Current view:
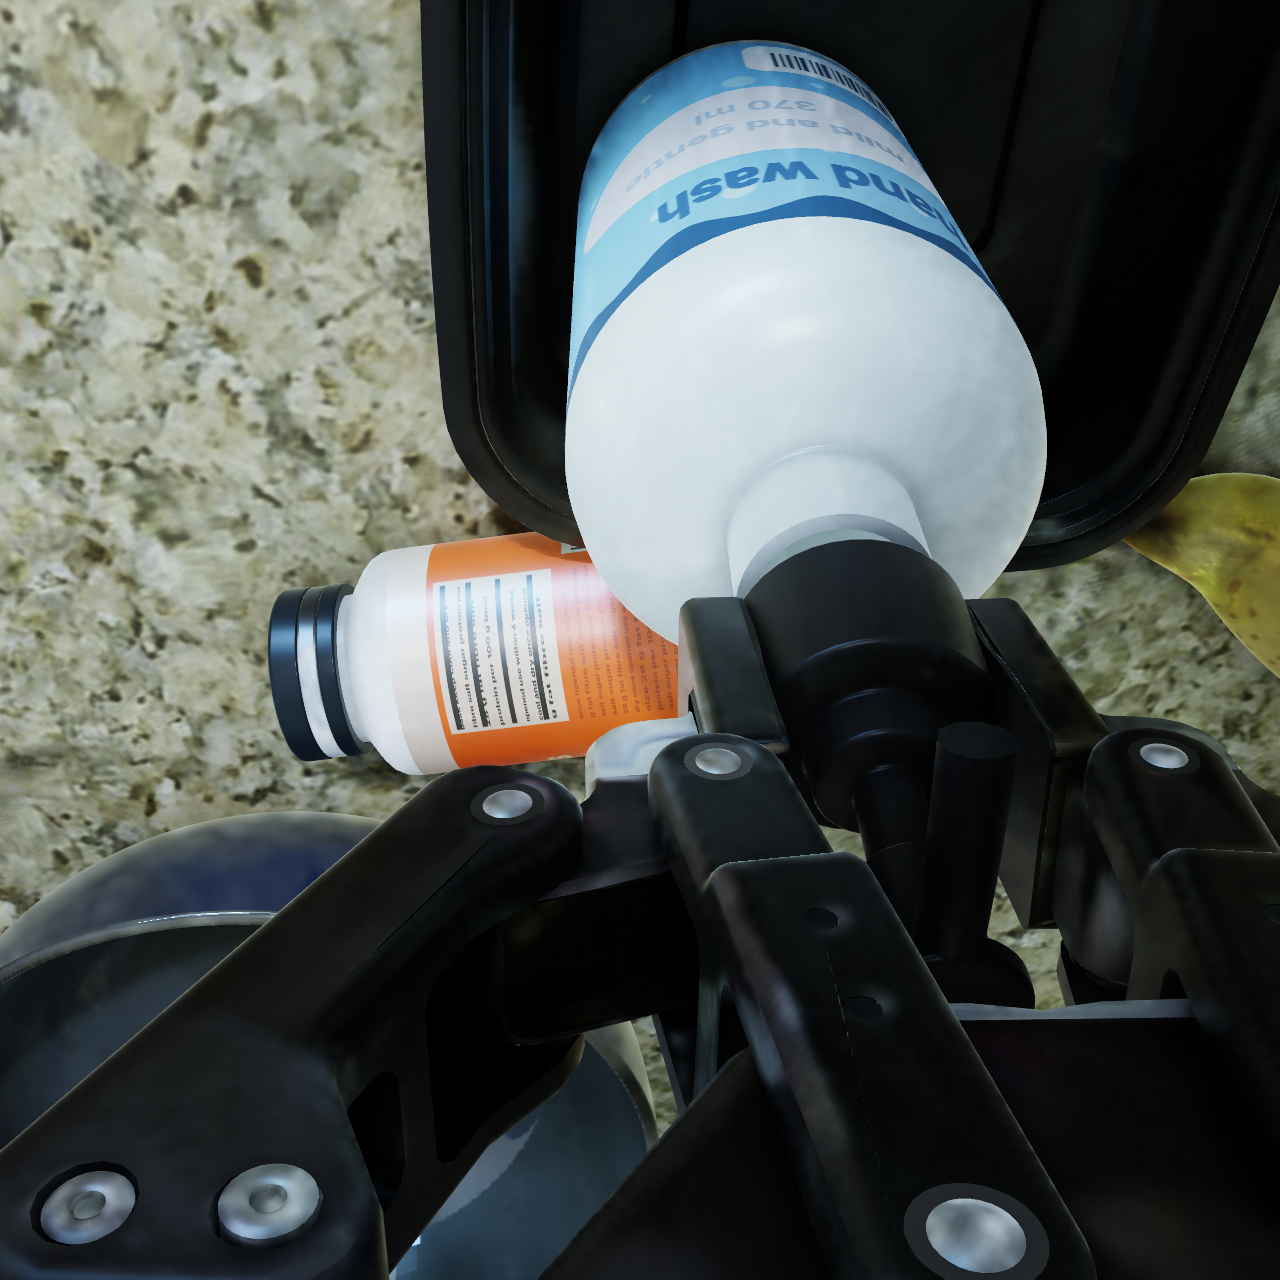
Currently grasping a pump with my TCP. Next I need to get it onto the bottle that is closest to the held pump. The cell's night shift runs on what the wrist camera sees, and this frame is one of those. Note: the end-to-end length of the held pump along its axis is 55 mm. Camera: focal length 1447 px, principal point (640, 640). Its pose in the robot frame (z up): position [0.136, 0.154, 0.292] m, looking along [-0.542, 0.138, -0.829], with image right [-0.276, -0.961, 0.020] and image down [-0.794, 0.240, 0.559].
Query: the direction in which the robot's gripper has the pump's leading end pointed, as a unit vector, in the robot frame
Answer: [0.08, 0.00, -1.00]

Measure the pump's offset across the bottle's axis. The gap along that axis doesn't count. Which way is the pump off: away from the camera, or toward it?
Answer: away

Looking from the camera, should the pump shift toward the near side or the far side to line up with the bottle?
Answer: Near side

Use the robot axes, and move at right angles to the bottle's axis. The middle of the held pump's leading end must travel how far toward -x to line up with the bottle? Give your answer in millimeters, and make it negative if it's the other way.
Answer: -3

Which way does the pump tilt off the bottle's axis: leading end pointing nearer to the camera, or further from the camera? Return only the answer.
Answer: nearer

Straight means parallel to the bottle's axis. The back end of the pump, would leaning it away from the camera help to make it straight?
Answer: No

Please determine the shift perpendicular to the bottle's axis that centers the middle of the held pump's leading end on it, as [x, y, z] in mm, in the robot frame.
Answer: [2.7, 0.3, 0.0]

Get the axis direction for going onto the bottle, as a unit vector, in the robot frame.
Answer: [0.00, 0.00, -1.00]

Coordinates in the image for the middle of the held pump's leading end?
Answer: (847, 634)

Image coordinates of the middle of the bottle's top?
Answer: (837, 603)

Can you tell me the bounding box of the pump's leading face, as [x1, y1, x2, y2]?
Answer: [730, 536, 966, 722]

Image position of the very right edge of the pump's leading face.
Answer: (965, 605)

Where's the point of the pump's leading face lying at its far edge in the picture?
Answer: (868, 719)

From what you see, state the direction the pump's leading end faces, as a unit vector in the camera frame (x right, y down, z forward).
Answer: [-0.04, -0.62, 0.79]

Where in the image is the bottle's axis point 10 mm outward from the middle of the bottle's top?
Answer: (849, 651)

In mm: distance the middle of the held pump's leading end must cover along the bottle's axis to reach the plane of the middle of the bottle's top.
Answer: 3 mm

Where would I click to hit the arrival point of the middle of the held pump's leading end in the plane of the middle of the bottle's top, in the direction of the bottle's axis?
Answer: (844, 620)

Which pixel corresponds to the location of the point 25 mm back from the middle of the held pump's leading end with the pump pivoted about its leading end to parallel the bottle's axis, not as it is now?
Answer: (881, 769)

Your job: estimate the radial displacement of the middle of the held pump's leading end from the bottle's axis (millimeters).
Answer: 3

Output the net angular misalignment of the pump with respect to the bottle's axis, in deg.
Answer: 4
